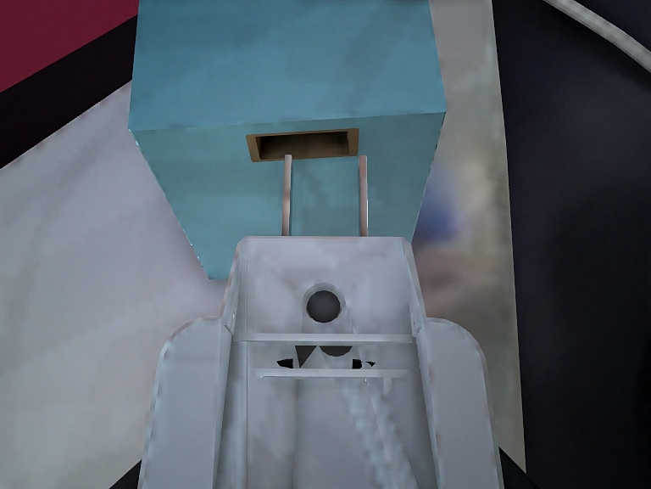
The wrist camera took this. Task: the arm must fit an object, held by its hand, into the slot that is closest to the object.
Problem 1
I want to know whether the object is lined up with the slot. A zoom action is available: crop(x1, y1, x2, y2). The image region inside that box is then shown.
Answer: crop(120, 89, 520, 489)
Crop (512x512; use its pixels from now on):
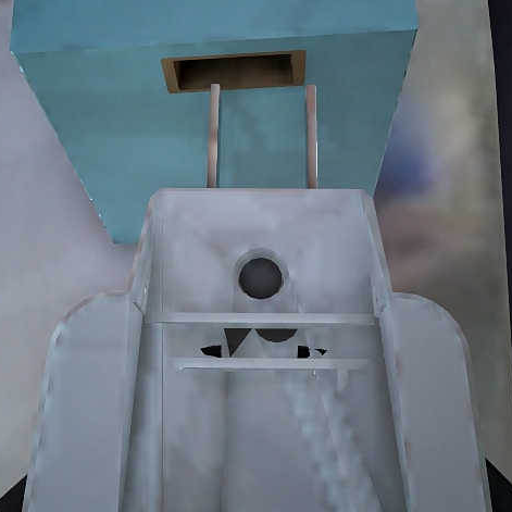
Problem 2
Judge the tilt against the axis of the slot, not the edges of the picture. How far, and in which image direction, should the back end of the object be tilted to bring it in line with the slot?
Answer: 4° to the right
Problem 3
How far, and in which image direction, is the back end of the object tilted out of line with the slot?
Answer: 4° to the left
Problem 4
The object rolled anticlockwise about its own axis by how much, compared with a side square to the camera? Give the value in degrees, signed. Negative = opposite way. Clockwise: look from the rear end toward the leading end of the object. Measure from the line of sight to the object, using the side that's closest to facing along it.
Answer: 1
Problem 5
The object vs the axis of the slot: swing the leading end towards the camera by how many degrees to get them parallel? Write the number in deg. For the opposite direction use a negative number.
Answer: -3
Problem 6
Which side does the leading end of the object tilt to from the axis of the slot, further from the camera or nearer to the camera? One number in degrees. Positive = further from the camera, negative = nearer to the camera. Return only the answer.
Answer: -3
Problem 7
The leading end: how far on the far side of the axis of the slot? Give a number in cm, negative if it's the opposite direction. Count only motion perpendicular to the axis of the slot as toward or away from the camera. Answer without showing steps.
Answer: 0.0
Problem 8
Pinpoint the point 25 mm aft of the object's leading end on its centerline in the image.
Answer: [261, 272]
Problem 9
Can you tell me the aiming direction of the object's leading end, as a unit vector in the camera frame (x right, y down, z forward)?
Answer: [0.01, -0.93, 0.36]
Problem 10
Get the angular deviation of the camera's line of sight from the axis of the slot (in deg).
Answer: 56
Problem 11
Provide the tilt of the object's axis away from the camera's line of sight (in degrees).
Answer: 61
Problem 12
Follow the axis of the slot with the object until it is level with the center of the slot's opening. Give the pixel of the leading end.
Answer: [261, 69]
